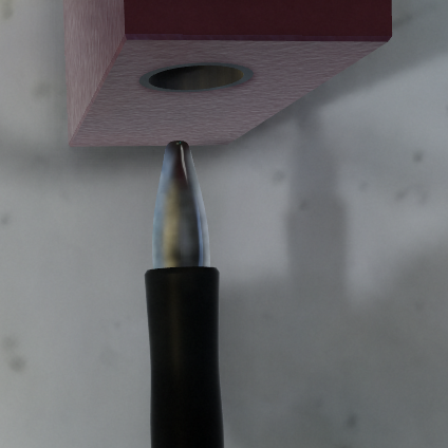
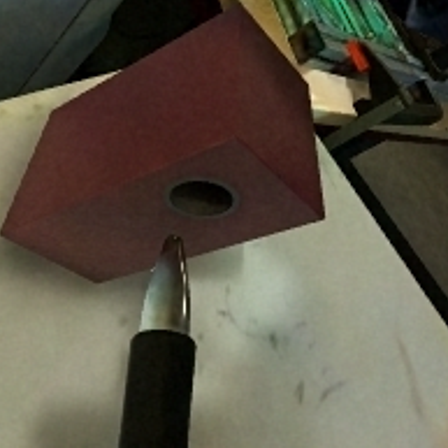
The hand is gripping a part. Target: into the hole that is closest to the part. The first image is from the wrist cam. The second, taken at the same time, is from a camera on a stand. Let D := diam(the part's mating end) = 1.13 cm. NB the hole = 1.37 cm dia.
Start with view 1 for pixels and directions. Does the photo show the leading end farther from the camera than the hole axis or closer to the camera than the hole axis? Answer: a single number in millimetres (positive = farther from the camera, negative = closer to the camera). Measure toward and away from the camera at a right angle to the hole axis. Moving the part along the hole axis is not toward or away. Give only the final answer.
4
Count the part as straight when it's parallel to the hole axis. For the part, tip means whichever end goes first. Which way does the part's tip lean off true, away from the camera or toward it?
Away
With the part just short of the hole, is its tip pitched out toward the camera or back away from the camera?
Back away from the camera
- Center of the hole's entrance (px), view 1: (195, 78)
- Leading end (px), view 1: (177, 142)
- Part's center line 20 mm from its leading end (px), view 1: (182, 275)
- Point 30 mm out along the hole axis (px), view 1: (201, 286)
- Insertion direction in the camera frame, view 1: [-0.04, -1.00, -0.05]
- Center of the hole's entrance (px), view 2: (201, 199)
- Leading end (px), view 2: (174, 237)
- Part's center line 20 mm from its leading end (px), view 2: (163, 347)
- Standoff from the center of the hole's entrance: 8 mm
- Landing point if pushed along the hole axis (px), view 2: (178, 201)
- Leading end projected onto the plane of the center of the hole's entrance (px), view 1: (175, 86)
